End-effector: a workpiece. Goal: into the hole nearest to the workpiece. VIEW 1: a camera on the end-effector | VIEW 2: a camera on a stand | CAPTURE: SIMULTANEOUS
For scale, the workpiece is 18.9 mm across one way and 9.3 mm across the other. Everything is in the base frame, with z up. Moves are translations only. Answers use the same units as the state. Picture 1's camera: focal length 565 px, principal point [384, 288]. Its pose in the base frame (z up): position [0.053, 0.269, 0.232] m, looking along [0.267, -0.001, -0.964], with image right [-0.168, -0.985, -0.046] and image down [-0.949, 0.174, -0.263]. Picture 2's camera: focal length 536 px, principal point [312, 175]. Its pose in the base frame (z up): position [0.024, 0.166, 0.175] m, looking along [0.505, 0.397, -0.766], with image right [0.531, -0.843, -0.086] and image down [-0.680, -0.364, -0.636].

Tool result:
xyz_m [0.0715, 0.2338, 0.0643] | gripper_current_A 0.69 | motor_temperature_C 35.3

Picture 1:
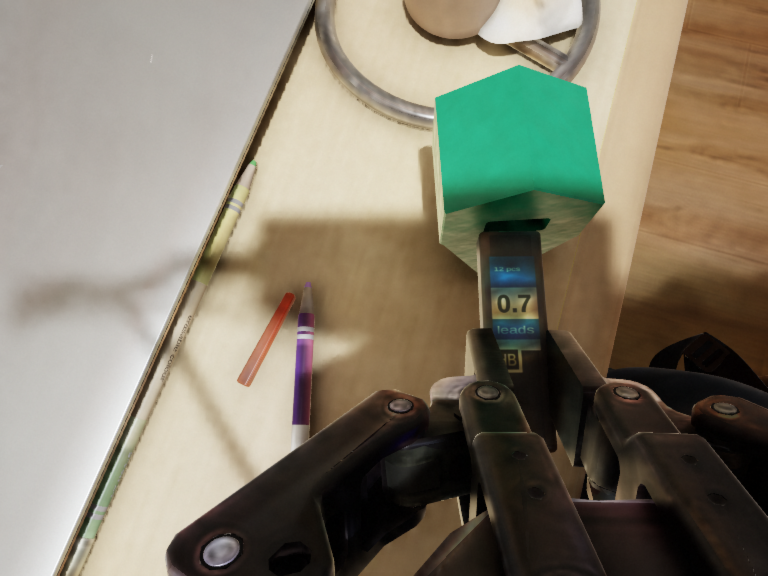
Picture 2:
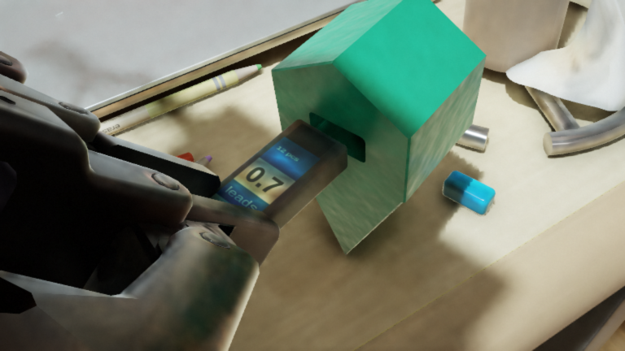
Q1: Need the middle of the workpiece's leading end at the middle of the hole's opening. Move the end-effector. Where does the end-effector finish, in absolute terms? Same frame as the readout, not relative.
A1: [0.0737, 0.2308, 0.0654]
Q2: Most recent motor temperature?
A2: 35.3 C
